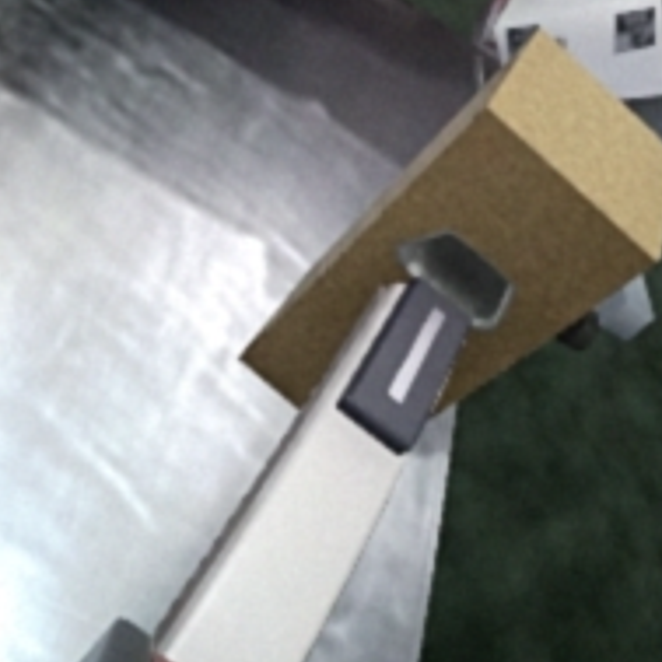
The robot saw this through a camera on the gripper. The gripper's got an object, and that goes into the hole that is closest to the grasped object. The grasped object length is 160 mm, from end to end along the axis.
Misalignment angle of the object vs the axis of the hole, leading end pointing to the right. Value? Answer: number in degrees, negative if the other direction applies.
-1

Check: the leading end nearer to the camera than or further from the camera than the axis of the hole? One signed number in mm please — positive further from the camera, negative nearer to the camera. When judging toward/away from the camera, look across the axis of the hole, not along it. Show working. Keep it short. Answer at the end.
Leading end at (430,308), hole at (458,277)
Gap along the axis ≈ 4.0 mm
Pushed straight in, it lands at (438,293)
Its miss has a component of 23.4 px further from the camera
Scale that way ≈ 4.62 px/mm
Offset = 23.4 / 4.62 = 5.1 mm
Answer: 5.1

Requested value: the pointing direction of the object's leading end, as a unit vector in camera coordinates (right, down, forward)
[0.37, -0.46, 0.80]

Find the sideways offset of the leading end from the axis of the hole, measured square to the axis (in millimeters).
5.3 mm
